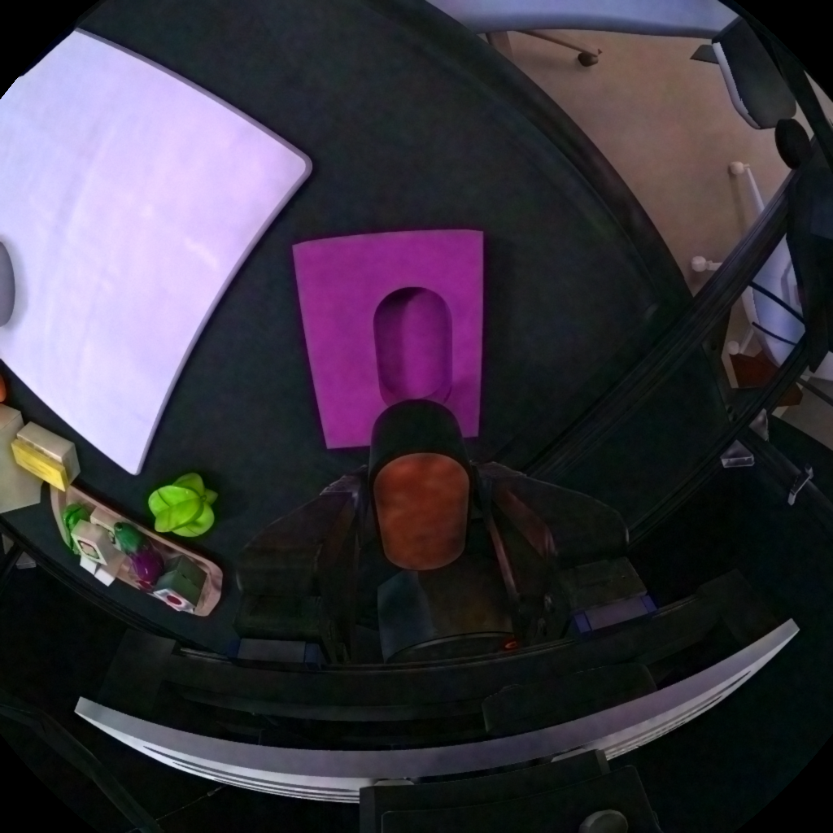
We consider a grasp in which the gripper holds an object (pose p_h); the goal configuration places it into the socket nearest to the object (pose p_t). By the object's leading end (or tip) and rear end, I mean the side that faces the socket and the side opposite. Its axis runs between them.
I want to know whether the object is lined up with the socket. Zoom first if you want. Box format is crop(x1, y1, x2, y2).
crop(190, 230, 550, 590)
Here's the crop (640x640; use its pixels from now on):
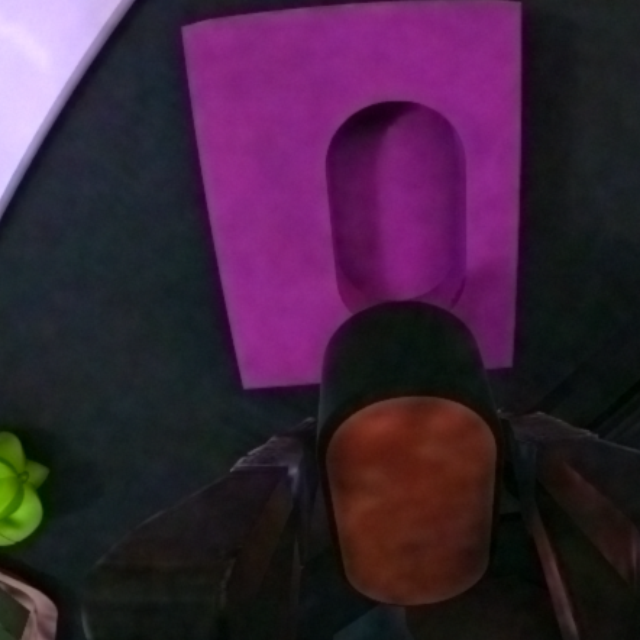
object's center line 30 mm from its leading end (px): [413, 506]
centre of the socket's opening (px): [399, 223]
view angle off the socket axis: 21.6°

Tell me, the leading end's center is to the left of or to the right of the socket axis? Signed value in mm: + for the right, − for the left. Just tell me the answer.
-6.8

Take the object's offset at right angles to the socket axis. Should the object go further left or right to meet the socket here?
right
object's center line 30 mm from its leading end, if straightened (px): [416, 505]
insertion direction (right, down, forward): [-0.08, -0.51, 0.86]
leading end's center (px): [404, 418]

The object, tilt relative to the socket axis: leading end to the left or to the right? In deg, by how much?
right, 1.2°

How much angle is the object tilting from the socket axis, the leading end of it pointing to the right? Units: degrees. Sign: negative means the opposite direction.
1.2
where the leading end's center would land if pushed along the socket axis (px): [392, 330]

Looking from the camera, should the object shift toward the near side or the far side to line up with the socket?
Near side

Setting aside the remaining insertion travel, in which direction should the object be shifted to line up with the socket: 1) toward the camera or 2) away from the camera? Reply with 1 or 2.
1
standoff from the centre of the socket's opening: 43.0 mm
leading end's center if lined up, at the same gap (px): [413, 294]
